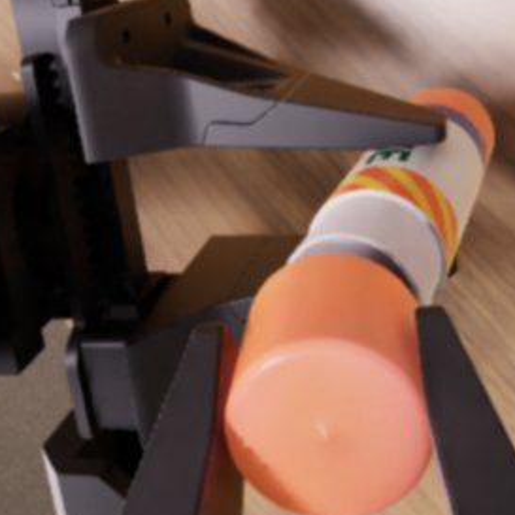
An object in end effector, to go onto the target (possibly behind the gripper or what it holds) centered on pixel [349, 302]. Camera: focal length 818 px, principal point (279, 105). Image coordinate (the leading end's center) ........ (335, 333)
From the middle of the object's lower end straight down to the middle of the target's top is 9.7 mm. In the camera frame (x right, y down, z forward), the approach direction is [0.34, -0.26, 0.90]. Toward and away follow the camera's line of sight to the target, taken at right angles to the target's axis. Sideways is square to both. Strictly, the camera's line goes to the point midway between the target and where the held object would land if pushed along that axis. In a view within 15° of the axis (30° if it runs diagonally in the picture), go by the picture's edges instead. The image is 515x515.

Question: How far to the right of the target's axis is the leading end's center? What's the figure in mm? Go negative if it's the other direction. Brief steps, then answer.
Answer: Leading end at (335, 333), target at (349, 302)
Gap along the axis ≈ 9.7 mm
Pushed straight on, it lands at (351, 303)
Its miss has a component of 2.7 px to the right
Scale that way ≈ 6.12 px/mm
Offset = 2.7 / 6.12 = 0.4 mm
=> 0.4

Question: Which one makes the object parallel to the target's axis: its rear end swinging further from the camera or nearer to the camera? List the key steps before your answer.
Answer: Leading end at (335, 333)
20 mm back along its center line: (329, 413)
If it were straight, that would be at (293, 409)
The difference has a component of 13.4 px nearer to the camera
At about 6.01 px/mm, that's 13.4 / 6.01 = 2.2 mm
Its rear end leans asin(2.2 / 20) = 6° that way, so its leading end points further from the camera
=> Further
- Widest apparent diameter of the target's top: 150 px
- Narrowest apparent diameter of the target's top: 126 px
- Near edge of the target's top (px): (380, 244)
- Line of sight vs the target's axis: 33 deg
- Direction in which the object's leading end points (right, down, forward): [0.10, -0.26, 0.96]
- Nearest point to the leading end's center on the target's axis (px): (332, 332)
